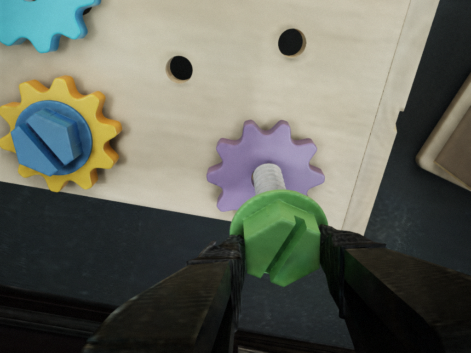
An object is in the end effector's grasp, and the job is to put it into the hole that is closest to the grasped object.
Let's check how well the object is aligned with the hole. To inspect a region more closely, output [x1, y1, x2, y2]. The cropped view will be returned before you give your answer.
[210, 120, 310, 220]
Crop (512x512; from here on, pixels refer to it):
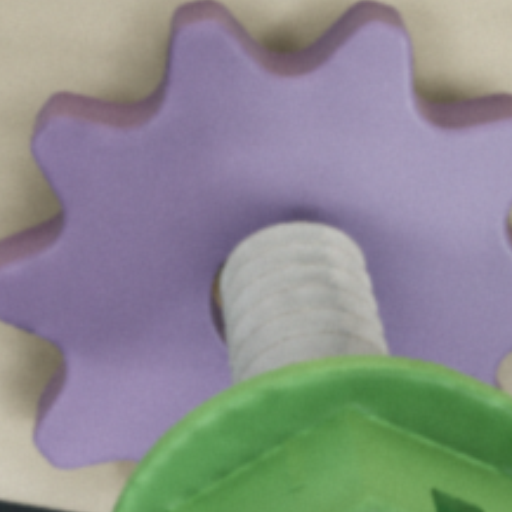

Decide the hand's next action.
Tilt the object's tail end 7° towards the camera, pivoting on its leading end. Move the object 0.17 cm left and 0.42 cm away from the camera. Then slide it straight in.

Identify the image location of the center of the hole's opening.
x=284, y=302

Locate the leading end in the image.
x=299, y=271

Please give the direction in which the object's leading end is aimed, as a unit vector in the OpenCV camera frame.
[-0.02, -0.45, 0.89]

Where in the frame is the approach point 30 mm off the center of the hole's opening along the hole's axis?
x=302, y=439

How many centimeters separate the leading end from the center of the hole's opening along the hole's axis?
0.41 cm

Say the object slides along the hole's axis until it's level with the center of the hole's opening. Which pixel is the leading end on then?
x=297, y=255
